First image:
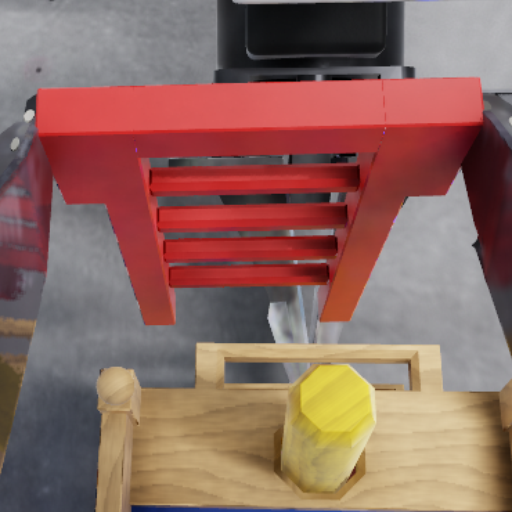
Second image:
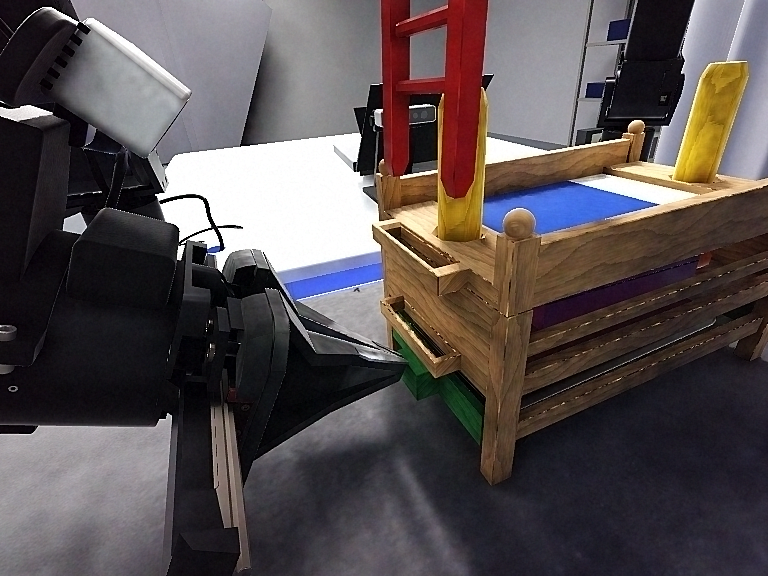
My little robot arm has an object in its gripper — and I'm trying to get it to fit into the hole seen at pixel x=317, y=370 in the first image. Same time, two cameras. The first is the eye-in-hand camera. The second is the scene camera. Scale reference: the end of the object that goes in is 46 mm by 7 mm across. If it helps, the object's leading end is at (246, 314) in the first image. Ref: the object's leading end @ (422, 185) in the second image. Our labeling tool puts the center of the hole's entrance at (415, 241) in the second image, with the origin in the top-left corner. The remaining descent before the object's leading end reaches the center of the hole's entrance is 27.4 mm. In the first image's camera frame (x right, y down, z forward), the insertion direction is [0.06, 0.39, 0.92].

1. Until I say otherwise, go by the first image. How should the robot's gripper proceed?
Tilt the object's top 4° further from the camera, pivoting on its bottom. Move the object 18.1 mm to the right and 3.7 mm nearer to the camera. Then push it straight in.
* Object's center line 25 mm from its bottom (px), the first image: (248, 281)
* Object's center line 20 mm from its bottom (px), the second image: (424, 119)
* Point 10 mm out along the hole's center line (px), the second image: (414, 218)
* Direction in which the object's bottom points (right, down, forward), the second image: [0.02, 0.90, 0.44]
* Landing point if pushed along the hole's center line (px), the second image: (424, 260)
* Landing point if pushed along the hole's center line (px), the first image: (247, 349)
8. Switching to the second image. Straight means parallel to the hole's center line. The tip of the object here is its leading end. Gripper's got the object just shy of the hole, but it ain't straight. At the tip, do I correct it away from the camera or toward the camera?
Away
